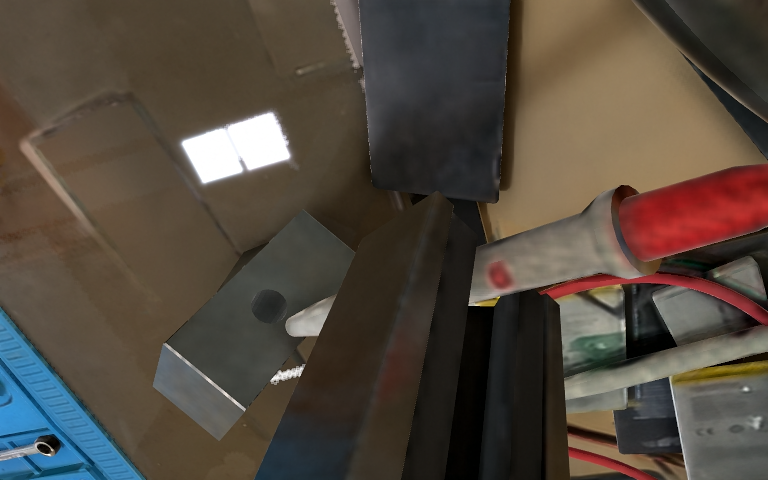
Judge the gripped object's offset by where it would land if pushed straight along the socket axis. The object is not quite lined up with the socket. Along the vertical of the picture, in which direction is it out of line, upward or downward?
Downward
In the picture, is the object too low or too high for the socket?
It's too low in the picture.
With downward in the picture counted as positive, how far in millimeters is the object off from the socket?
+6.0 mm
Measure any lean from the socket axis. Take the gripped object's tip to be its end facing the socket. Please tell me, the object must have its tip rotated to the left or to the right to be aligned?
To the right.
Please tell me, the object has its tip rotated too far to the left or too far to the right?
Too far to the left.
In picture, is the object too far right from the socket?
Yes
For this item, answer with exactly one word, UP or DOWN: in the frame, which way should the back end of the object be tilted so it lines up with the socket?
UP
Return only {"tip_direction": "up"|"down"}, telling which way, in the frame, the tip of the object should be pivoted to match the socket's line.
{"tip_direction": "down"}
